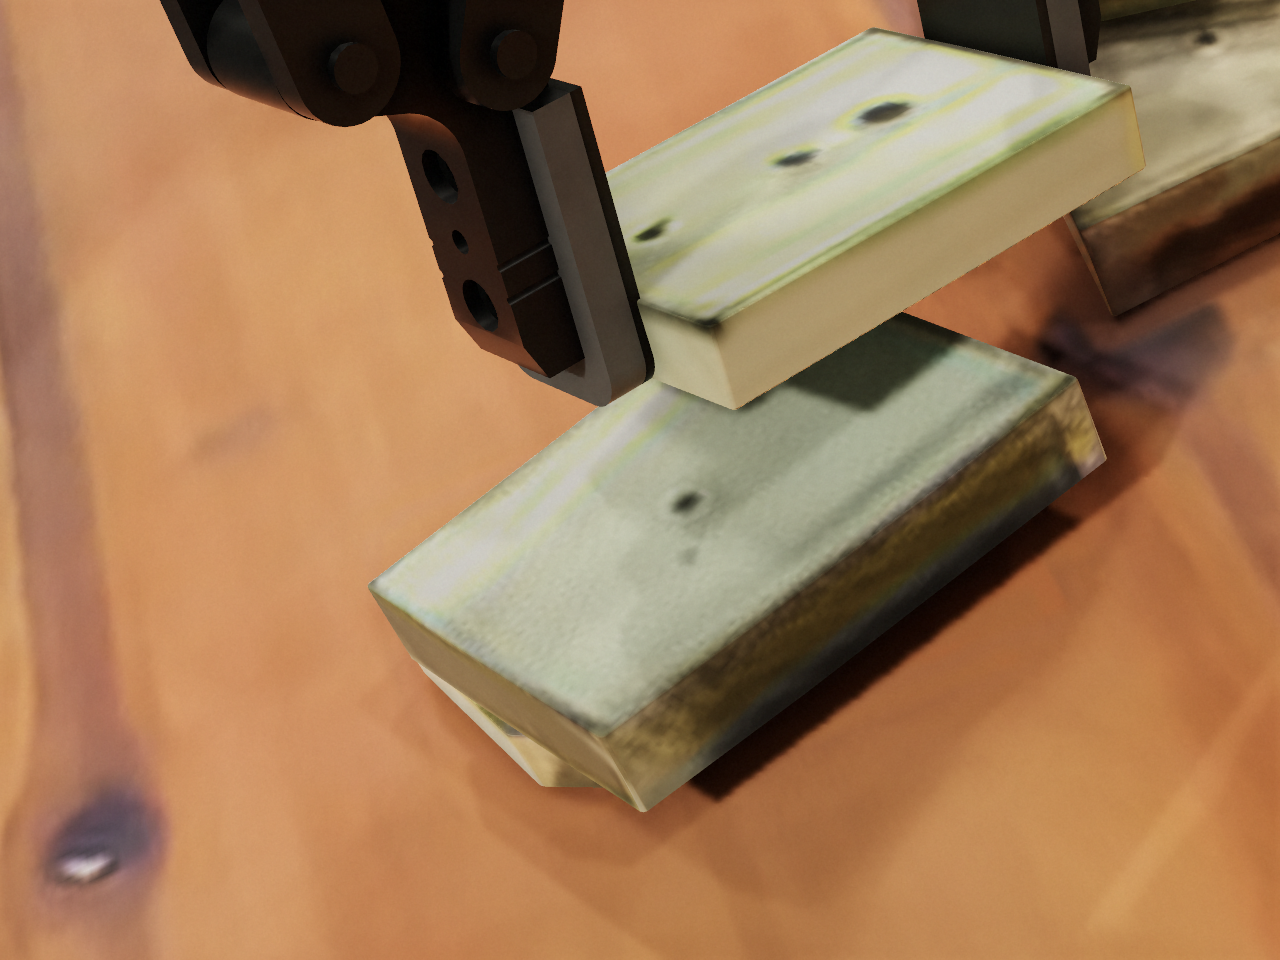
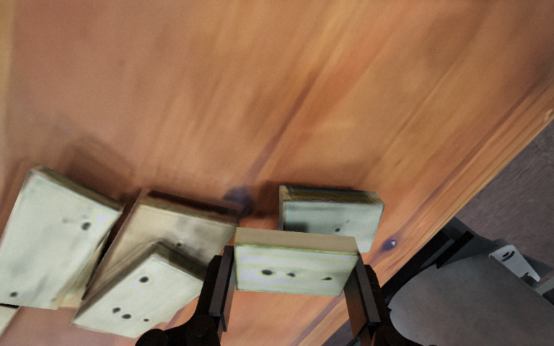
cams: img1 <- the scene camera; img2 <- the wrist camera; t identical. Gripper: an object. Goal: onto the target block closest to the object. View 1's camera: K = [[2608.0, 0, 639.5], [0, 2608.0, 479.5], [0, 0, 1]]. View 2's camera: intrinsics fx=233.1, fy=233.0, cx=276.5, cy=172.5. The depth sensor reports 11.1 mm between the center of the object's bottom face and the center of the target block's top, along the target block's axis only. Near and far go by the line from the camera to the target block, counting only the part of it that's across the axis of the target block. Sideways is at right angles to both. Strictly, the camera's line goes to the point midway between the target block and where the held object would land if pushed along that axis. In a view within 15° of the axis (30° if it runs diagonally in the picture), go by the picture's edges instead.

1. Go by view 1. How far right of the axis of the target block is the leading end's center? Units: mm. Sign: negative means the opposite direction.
23.8
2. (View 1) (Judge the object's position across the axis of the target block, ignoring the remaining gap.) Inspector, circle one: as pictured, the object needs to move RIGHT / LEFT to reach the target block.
Left
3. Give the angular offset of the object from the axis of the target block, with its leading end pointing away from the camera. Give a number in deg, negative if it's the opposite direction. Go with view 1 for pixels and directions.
-12
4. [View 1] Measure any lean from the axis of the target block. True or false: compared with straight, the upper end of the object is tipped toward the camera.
False
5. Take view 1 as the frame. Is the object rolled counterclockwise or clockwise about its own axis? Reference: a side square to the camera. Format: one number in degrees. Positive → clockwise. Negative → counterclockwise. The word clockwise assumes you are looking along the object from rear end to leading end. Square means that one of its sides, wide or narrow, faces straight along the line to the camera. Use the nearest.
-35
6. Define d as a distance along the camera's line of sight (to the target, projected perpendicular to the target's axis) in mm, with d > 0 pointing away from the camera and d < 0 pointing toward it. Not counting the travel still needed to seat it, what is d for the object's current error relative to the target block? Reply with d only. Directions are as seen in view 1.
19.4
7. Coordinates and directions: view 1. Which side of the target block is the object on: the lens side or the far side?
the far side
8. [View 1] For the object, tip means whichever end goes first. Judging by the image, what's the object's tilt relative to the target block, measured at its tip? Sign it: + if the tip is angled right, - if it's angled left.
-8°
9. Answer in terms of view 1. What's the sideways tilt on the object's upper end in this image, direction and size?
Right, 8°
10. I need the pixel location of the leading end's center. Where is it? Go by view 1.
(822, 242)
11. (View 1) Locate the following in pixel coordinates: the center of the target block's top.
(711, 483)
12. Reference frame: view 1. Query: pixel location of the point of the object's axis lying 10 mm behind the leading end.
(804, 168)
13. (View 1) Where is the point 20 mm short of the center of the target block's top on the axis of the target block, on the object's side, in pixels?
(653, 365)
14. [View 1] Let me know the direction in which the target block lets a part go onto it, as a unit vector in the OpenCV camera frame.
[0.34, 0.67, 0.66]
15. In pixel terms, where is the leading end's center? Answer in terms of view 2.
(291, 256)
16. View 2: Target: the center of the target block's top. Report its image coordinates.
(332, 230)
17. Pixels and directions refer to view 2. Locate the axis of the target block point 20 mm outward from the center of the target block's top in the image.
(346, 254)
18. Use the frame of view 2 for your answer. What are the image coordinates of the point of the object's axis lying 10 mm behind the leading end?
(291, 272)
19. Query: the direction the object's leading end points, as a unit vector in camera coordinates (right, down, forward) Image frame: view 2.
[0.03, -0.61, 0.80]
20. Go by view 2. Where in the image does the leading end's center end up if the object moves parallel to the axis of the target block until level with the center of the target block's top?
(286, 242)
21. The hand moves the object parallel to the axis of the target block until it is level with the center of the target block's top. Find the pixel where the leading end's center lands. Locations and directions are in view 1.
(849, 308)
